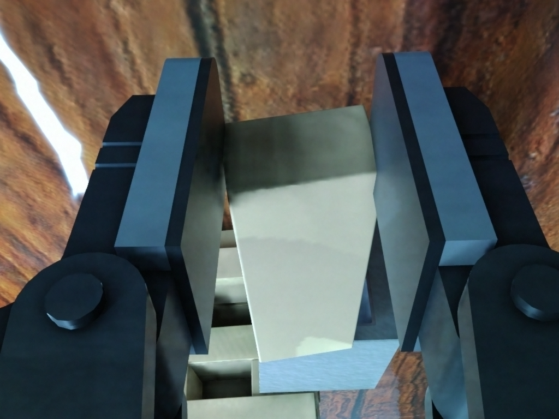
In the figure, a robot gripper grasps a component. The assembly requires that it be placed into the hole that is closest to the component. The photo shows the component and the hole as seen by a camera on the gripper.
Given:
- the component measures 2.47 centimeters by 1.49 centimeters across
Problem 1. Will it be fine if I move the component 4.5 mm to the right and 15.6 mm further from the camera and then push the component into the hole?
No. Swing the component's tail end 4° to the right, pivoting on its leading end. Twist it 6° clockwise, as seen from its tail end. Then make that move, and push it straight in.
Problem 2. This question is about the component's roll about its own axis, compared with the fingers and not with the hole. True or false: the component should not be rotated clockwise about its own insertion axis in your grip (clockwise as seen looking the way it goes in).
False
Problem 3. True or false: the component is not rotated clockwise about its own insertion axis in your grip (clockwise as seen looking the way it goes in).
True
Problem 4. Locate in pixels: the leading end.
(301, 329)
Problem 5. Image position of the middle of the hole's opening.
(323, 297)
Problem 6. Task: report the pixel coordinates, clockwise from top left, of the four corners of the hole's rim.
(277, 273), (364, 270), (372, 323), (280, 326)
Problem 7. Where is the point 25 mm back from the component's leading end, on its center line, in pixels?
(301, 287)
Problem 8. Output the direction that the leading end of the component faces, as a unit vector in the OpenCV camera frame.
[0.04, 0.57, 0.82]
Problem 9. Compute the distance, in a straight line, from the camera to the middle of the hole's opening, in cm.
16.9 cm
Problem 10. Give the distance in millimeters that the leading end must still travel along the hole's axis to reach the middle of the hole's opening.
10.8 mm
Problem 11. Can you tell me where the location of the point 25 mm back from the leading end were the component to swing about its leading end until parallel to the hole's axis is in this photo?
(307, 288)
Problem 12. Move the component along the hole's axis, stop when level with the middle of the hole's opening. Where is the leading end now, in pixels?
(299, 343)
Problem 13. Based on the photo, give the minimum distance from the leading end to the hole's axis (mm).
16.2 mm
